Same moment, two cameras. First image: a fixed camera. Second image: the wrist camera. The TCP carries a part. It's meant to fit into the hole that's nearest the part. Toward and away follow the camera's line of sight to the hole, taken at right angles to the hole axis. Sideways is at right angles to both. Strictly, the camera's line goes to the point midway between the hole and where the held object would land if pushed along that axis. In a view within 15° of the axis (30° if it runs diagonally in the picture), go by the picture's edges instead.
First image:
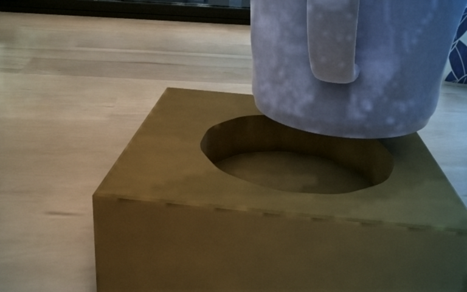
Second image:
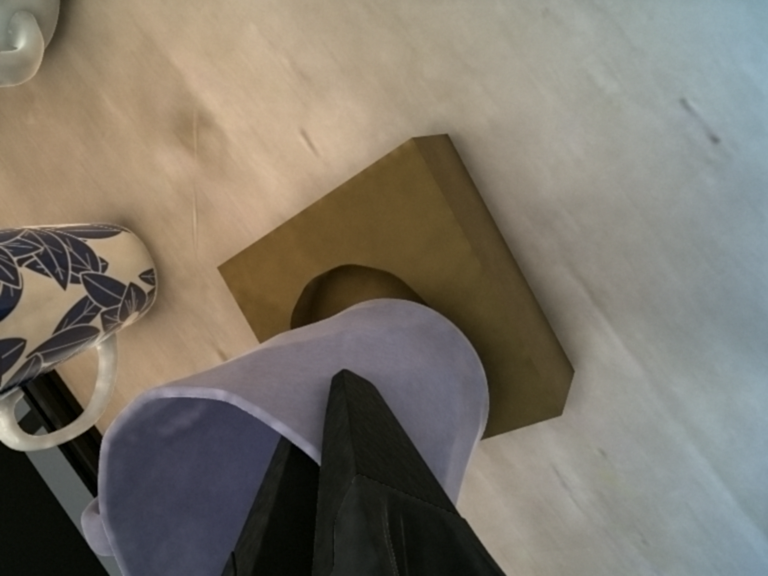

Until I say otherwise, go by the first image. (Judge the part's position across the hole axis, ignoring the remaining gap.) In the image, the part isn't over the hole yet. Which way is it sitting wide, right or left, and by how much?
Right, 14.3 mm
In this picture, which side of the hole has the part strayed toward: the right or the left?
It has strayed toward the right.
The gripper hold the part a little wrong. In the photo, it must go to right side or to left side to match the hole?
Left side
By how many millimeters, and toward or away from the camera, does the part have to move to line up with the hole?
18.2 mm toward the camera.
